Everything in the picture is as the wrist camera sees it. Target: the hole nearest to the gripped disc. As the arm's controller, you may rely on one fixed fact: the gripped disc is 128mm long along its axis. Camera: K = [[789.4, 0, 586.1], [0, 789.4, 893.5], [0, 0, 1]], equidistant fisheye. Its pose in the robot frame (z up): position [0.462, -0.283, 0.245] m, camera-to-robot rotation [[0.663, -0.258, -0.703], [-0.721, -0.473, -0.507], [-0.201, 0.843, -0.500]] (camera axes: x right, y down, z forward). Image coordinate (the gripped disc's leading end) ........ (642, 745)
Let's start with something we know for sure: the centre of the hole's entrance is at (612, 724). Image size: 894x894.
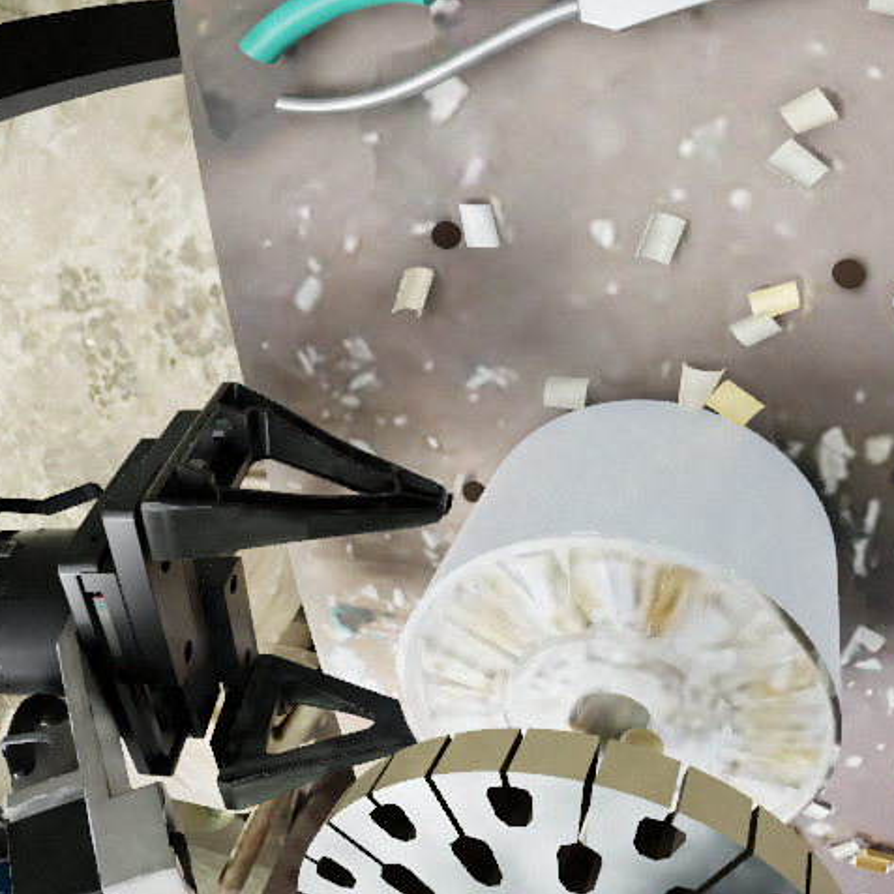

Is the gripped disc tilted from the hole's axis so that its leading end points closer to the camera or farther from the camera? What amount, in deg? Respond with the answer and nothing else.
Farther, 9.8 degrees
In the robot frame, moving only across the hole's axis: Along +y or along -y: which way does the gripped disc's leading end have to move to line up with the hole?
+y
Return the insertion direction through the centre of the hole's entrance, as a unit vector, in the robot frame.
[0.00, 0.00, -1.00]
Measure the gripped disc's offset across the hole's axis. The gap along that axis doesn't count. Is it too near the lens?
No
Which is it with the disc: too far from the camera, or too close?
Too far from the camera, 2 mm.
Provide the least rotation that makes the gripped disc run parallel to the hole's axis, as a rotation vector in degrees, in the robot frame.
[8, -6, 0]
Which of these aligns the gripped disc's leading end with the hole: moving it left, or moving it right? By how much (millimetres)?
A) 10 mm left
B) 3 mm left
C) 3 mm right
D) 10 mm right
A
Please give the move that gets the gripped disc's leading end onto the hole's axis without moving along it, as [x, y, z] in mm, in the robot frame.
[-4.3, 9.1, 0.0]
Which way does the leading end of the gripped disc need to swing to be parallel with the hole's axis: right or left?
Left
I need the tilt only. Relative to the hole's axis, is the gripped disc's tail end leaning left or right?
Left
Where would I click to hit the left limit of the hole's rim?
(570, 714)
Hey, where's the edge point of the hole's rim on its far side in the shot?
(606, 751)
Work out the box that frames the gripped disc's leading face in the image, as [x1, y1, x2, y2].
[620, 727, 664, 763]
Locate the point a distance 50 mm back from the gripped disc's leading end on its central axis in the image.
(604, 867)
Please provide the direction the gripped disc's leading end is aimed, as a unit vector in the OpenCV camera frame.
[0.24, -0.73, 0.64]
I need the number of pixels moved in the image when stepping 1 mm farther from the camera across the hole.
2.3
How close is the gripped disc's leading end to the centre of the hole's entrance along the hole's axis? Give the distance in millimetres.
4 mm
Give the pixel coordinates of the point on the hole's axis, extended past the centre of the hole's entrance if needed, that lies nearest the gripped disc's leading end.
(610, 733)
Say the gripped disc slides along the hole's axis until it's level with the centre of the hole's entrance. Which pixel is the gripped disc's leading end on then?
(644, 736)
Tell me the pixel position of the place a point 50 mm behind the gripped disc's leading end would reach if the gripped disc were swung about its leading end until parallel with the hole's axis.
(610, 889)
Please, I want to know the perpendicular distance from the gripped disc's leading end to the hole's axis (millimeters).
10 mm
